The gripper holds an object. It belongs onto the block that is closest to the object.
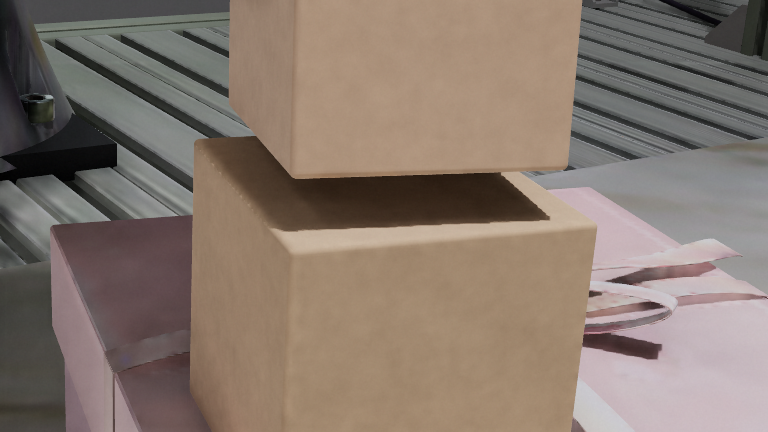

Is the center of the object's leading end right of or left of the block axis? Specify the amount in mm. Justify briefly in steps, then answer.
Leading end at (385, 136), block at (383, 177)
Gap along the axis ≈ 6.5 mm
Pushed straight on, it lands at (382, 175)
Its miss has a component of 1.3 px left
Scale that way ≈ 6.27 px/mm
Offset = 1.3 / 6.27 = 0.2 mm
Final answer: Left, 0.2 mm
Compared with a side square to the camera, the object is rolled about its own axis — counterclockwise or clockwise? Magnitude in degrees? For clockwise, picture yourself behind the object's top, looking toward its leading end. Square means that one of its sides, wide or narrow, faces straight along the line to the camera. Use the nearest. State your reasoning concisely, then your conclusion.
Across its leading end, its midline runs from (255, 139) to (507, 133)
Square to the camera, that would run from (253, 130) to (516, 142)
So it's rolled about 17° counterclockwise
Final answer: Counterclockwise, 17°
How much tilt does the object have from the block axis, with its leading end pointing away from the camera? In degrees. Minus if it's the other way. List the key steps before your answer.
If it were straight, the object would be seen about 74° from end-on
It's seen about 77° from end-on
Its top leans 77 - 74 = 3° away from the camera, so its leading end points toward the camera
Final answer: -3
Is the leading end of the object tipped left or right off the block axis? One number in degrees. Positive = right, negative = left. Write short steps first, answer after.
Leading end at (385, 136)
20 mm back along its center line: (391, 9)
If it were straight, that would be at (393, 11)
The difference has a component of 2.8 px left
At about 6.53 px/mm, that's 2.8 / 6.53 = 0.4 mm
Its top leans asin(0.4 / 20) = 1° that way, so its leading end points right
Final answer: 1
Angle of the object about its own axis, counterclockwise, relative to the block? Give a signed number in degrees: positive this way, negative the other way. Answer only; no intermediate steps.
-6
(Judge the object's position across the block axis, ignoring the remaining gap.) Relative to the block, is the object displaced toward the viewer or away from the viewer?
Away from the viewer
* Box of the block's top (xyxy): [191, 124, 603, 250]
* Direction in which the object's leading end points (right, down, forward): [-0.05, 0.96, 0.28]
